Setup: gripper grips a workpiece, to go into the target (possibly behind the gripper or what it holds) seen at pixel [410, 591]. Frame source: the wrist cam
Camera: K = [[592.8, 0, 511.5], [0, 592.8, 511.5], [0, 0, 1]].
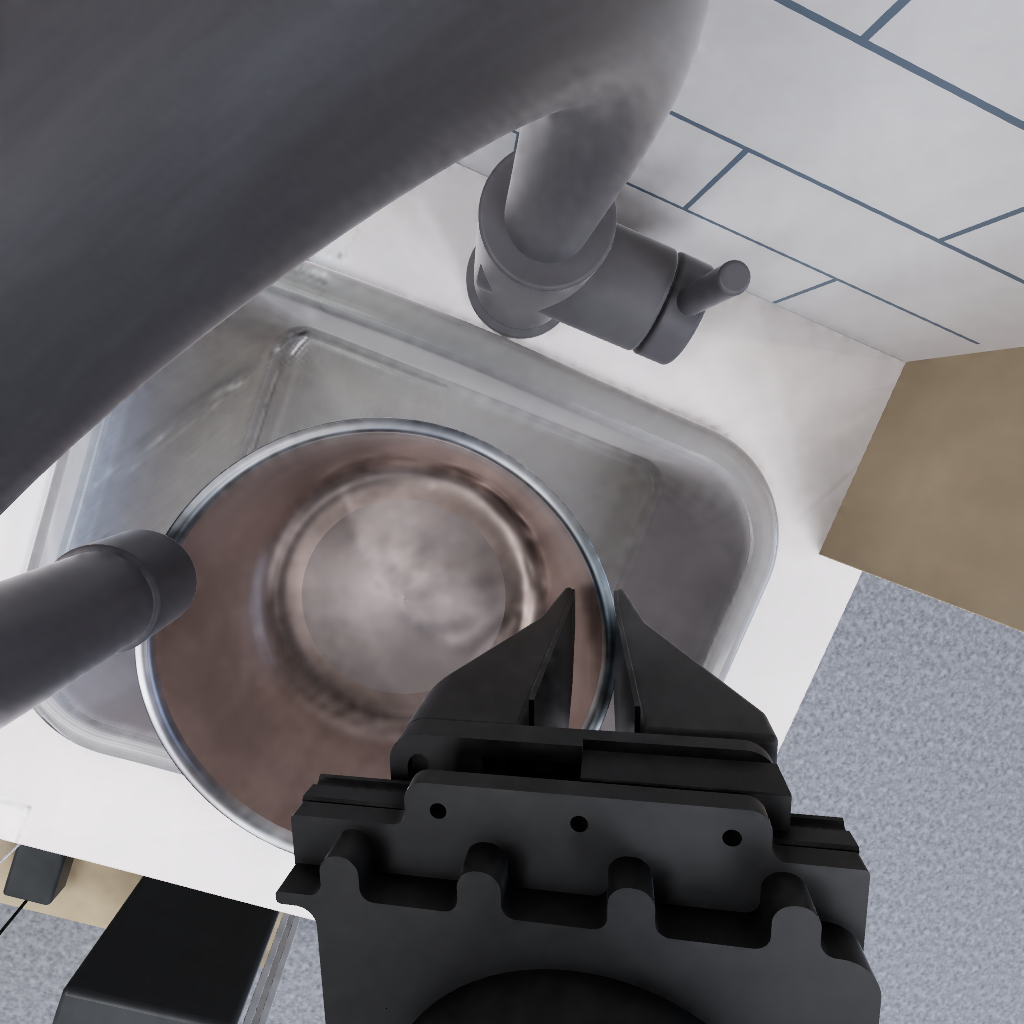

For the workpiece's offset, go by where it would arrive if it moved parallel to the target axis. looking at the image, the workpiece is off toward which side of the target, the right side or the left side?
the left side
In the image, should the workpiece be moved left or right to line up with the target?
Right
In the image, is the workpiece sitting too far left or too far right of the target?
Left
